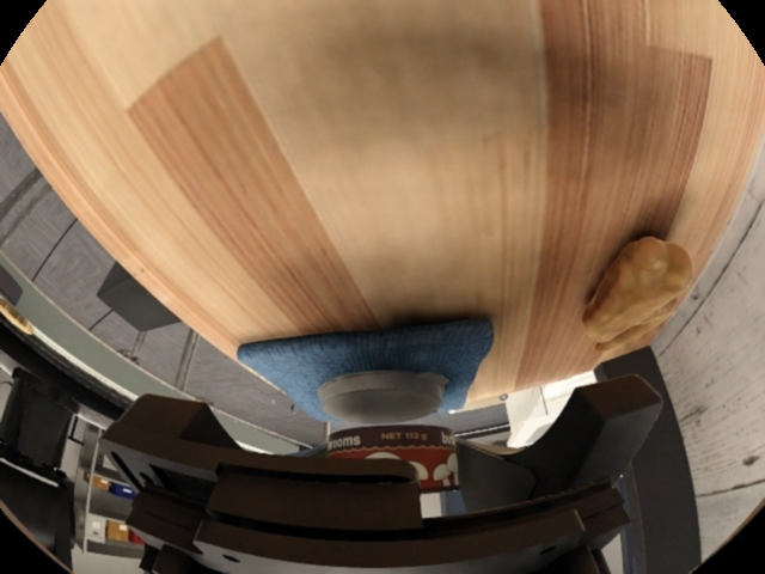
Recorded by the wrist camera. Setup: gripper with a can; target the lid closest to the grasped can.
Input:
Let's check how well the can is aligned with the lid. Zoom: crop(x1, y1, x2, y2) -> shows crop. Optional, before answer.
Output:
crop(260, 320, 480, 540)
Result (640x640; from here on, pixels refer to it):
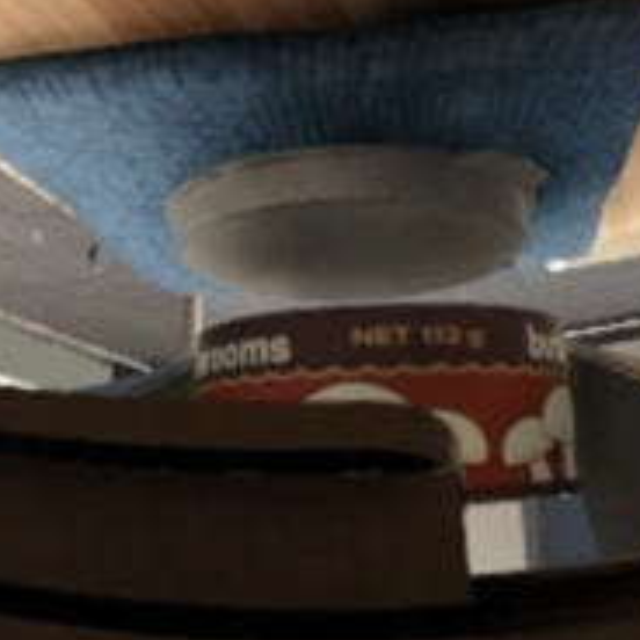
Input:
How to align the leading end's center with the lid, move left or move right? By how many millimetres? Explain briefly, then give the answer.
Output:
Leading end at [380, 345], lid at [351, 261]
Gap along the axis ≈ 14.3 mm
Pushed straight on, it lands at [377, 271]
Its miss has a component of 24.8 px right
Scale that way ≈ 5.53 px/mm
Offset = 24.8 / 5.53 = 4.5 mm
=> Left, 4.5 mm
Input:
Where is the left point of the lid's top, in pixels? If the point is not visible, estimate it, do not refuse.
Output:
[176, 263]
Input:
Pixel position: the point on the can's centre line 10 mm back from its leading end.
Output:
[382, 398]
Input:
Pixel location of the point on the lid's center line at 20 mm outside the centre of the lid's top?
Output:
[355, 370]
